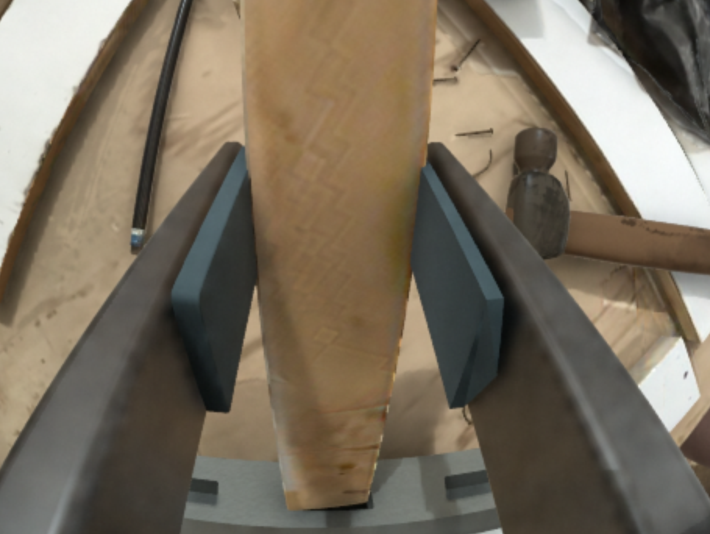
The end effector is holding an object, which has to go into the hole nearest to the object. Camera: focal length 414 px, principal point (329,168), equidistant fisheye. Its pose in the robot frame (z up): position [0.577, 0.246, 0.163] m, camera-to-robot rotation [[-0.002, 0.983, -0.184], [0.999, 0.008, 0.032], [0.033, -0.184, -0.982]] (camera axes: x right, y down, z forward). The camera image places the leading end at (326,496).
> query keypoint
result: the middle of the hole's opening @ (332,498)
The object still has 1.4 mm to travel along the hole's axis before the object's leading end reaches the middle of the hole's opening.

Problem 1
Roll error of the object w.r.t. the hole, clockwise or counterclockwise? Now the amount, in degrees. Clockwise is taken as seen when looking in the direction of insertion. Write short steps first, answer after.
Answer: Across its leading end, its midline runs from (286,499) to (365,491)
Matched to the hole, that would run from (286,496) to (365,494)
So it's rolled about 6° counterclockwise
Final answer: Counterclockwise, 6°
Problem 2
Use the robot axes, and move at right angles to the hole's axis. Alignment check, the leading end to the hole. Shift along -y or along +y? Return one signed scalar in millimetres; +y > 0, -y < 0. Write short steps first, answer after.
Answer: Move right ≈ 2.5 mm, along [0.04, 1.00, 0.06]
Move farther from the camera ≈ -0.3 mm, along [-0.57, 0.07, -0.82]
y: 2.5 × 1.0 + -0.3 × 0.07 = 2.5 mm
Final answer: 2.5
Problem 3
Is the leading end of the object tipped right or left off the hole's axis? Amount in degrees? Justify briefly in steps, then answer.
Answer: Leading end at (326,496)
50 mm back along its center line: (327,441)
If it were straight, that would be at (328,444)
The difference has a component of 0.8 px left
At about 3.2 px/mm, that's 0.8 / 3.2 = 0.2 mm
Its rear end leans asin(0.2 / 50) = 0° that way
Final answer: 0°
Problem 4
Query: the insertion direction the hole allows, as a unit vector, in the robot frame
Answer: [0.82, 0.00, -0.57]
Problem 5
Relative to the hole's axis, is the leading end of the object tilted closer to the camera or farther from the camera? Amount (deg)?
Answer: Closer, 1°
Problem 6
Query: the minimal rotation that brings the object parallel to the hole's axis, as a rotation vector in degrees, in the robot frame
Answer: [0, 1, 0]
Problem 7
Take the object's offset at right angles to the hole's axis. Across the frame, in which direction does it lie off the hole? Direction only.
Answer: left
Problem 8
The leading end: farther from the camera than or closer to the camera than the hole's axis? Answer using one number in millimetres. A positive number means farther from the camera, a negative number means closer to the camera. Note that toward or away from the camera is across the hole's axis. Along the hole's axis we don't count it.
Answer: 0.3
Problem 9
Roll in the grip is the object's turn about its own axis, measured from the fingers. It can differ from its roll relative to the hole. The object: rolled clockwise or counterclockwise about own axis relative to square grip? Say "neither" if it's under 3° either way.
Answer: Counterclockwise
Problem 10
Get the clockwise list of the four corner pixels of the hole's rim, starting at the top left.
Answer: (292,485), (371,484), (373,508), (291,510)
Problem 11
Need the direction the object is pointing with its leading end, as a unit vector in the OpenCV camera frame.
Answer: [-0.01, 0.92, 0.40]
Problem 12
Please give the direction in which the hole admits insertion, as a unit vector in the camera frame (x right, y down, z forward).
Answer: [-0.02, 0.91, 0.41]
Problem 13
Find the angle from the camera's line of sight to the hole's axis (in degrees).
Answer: 20°
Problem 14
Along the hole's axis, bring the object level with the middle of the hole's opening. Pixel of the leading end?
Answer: (326,497)
